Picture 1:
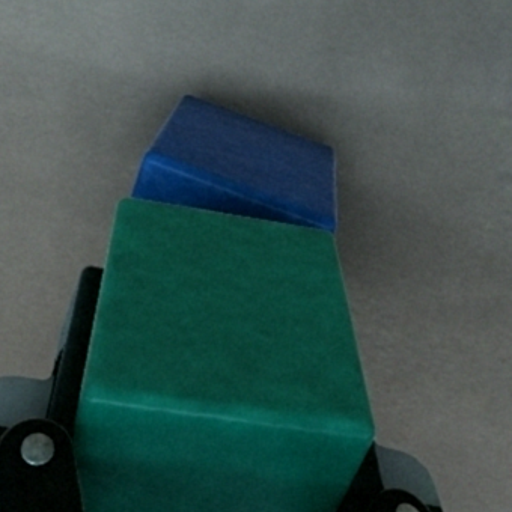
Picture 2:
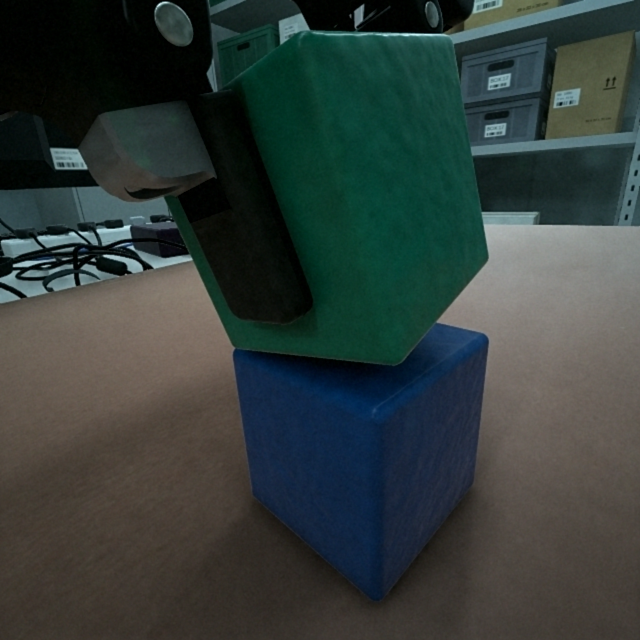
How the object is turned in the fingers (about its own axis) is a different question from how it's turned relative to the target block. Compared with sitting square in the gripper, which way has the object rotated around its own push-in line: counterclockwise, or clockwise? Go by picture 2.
It has rotated counterclockwise, by 6 degrees.
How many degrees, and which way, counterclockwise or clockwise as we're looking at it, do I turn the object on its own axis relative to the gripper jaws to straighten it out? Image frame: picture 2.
6 degrees clockwise
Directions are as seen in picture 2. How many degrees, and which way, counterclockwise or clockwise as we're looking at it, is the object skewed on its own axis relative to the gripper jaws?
6 degrees counterclockwise
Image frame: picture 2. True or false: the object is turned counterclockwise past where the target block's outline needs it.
True
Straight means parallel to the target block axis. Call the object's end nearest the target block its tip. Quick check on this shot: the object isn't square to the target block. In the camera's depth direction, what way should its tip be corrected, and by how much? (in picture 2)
Toward the camera, 3°
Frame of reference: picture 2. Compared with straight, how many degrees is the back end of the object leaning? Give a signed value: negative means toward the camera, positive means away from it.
-3°
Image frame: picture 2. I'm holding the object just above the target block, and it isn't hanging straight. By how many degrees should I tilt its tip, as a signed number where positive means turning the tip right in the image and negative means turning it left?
-15°
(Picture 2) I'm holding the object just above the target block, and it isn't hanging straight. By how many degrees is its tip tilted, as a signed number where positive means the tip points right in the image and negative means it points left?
15°
